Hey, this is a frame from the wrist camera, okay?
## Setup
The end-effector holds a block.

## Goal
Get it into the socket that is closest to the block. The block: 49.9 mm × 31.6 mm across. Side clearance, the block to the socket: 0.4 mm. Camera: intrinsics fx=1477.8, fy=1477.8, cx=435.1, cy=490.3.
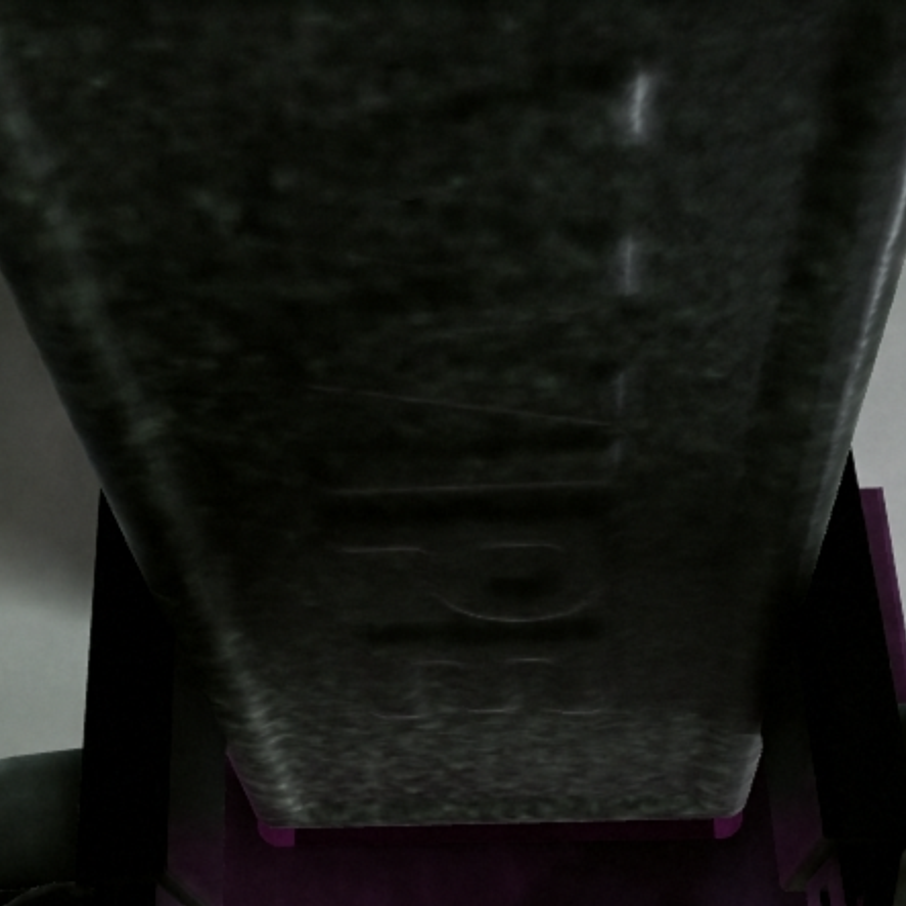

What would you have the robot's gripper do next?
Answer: Tilt the block's rear end 5° towards the camera, pivoting on its leading end. Then push it straight in.
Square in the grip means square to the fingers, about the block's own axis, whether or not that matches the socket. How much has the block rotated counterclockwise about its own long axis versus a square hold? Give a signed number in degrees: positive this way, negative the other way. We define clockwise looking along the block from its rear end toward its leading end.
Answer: -1
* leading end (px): (496, 688)
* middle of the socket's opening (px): (495, 694)
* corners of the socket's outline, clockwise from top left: (272, 566), (716, 553), (744, 838), (256, 846)
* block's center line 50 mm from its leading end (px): (474, 415)
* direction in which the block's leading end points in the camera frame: [0.07, 0.54, 0.84]
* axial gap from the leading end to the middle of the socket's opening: 0.23 cm
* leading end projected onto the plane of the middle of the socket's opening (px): (496, 696)
